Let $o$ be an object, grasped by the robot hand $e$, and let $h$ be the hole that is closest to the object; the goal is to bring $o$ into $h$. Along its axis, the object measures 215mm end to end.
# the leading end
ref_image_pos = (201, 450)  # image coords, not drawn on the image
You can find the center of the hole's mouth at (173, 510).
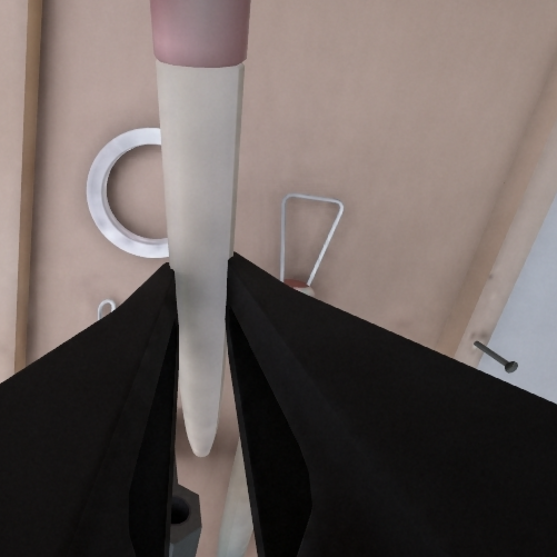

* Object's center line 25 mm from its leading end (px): (201, 423)
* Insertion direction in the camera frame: [-0.18, 0.95, 0.28]
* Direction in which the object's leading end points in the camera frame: [-0.03, 0.78, 0.63]
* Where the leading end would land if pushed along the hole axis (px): (188, 511)
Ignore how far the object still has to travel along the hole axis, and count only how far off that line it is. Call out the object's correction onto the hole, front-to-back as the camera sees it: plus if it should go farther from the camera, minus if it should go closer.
-0.9 mm
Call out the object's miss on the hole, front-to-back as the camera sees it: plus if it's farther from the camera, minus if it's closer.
+0.9 mm
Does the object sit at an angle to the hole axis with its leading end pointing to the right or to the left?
Right
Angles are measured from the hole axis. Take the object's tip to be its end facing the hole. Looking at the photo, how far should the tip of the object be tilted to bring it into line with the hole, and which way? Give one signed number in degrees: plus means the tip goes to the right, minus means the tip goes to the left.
-6°
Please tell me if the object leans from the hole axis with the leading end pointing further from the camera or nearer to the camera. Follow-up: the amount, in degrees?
23° further
